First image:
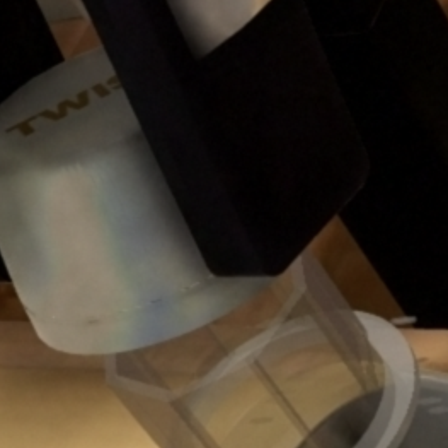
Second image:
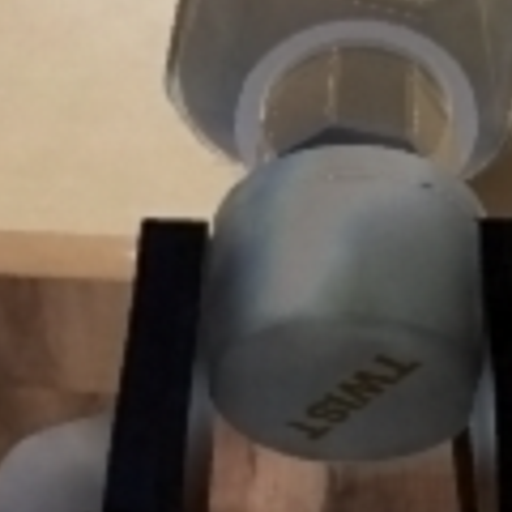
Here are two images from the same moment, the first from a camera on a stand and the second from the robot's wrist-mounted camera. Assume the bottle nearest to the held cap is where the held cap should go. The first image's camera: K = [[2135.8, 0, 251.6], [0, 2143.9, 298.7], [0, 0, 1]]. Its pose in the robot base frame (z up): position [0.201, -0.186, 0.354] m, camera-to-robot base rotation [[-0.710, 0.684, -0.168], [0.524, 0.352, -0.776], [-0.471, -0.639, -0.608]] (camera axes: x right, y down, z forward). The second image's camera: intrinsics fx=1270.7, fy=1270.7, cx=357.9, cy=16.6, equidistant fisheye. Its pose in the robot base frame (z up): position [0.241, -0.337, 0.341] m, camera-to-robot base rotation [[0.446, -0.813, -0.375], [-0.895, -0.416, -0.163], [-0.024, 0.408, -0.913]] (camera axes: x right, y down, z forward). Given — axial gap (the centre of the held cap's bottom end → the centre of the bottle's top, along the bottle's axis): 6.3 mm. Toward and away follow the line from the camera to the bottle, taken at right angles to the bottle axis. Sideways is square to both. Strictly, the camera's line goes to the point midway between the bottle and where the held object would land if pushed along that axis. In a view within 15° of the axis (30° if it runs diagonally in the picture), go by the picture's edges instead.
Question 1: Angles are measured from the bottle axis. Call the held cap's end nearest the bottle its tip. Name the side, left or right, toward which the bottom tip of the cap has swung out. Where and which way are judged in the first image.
left
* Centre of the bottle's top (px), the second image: [351, 212]
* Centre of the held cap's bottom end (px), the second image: [349, 240]
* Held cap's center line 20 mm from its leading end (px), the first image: [100, 107]
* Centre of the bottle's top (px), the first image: [201, 305]
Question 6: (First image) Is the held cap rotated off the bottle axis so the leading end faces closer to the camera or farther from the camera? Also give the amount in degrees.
Closer, 10°
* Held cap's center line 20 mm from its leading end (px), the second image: [347, 385]
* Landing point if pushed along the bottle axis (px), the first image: [201, 306]
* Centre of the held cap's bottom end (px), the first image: [172, 268]
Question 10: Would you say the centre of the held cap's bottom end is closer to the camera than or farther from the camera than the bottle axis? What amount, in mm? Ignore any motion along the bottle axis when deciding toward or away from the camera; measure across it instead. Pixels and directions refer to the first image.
Closer, 0.2 mm
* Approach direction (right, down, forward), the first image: [0.47, 0.64, 0.61]
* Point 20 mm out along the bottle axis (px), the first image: [107, 181]
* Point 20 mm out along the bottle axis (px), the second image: [346, 314]
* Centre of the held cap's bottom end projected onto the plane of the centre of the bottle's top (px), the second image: [351, 210]
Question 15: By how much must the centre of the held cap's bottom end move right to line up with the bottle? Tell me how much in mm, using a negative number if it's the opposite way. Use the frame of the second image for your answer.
+0.1
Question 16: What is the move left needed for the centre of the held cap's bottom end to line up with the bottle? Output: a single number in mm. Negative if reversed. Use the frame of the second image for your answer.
-0.1
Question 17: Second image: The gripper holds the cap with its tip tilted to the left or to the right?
The tip is tilted to the left.
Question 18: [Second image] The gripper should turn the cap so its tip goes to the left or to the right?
So the tip goes to the right.
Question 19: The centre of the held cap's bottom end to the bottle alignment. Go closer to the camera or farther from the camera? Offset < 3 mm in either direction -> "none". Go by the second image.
none
